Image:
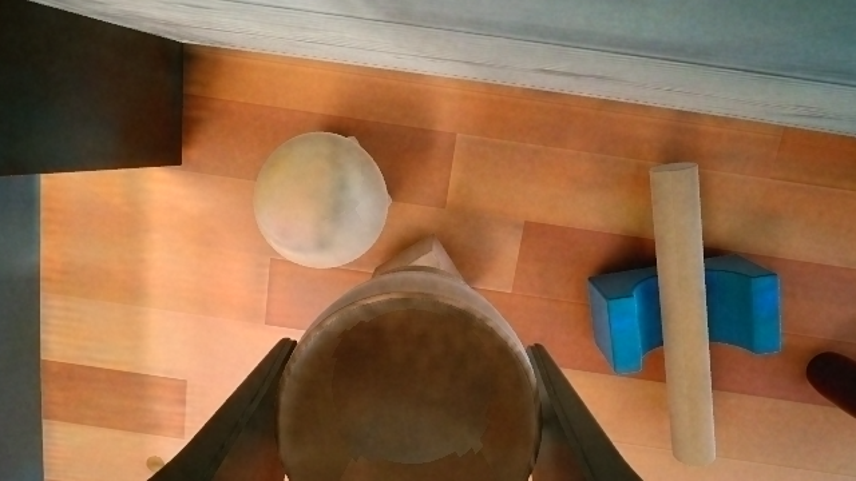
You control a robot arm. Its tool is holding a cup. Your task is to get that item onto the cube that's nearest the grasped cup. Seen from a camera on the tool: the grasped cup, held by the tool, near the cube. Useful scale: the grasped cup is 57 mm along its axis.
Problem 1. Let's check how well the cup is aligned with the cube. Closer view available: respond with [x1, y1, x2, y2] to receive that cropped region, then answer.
[210, 41, 650, 481]
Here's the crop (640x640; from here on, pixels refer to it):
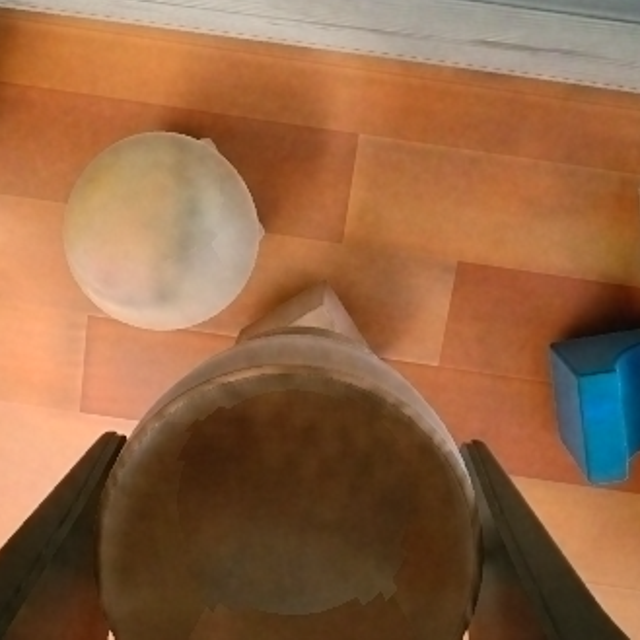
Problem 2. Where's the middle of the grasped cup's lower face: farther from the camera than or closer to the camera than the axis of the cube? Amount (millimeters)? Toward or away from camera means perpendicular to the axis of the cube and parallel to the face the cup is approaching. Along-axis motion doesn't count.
5.4 mm closer
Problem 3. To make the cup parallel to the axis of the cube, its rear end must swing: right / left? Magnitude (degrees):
0°
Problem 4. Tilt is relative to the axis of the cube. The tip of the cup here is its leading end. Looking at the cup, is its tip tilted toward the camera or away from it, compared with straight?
away
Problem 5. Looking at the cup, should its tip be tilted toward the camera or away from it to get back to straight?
toward
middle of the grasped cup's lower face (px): (299, 431)
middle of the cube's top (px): (305, 383)
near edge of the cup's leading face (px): (313, 326)
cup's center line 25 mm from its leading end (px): (295, 473)
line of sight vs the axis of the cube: 20°
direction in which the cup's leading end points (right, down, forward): [0.00, -0.09, 1.00]
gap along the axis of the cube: 41.9 mm
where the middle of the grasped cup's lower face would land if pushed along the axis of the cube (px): (308, 362)
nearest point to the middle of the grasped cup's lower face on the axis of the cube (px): (295, 457)
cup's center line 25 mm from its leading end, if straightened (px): (291, 493)
